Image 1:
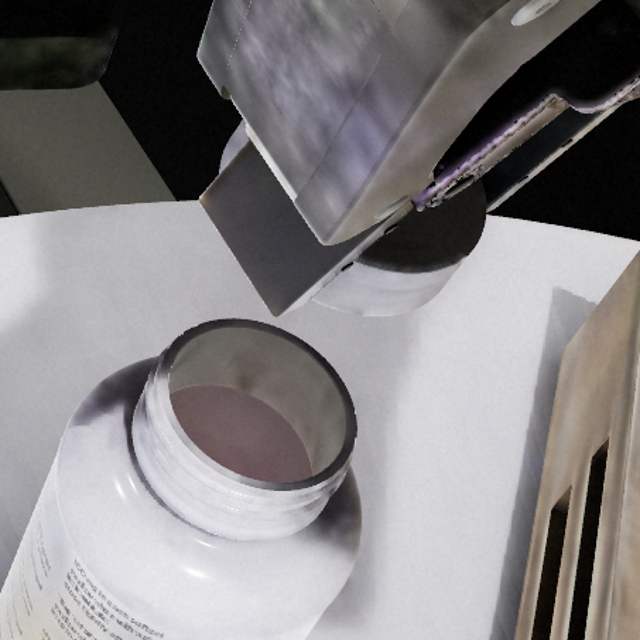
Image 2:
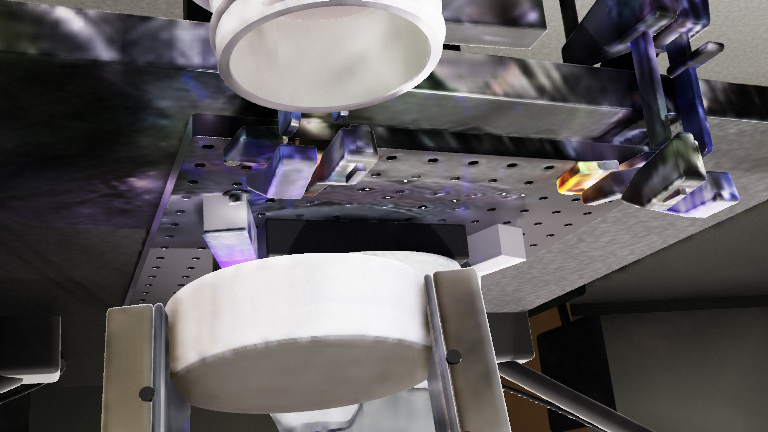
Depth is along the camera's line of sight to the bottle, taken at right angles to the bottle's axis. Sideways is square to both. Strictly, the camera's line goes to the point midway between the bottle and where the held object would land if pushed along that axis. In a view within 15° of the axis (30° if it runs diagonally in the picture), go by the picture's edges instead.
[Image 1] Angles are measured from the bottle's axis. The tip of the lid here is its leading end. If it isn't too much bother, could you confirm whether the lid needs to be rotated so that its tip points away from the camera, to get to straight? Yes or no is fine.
No
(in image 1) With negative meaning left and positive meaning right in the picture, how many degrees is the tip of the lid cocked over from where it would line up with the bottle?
-6°
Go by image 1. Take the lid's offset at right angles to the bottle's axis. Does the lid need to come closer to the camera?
Yes.
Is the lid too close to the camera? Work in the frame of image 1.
No.
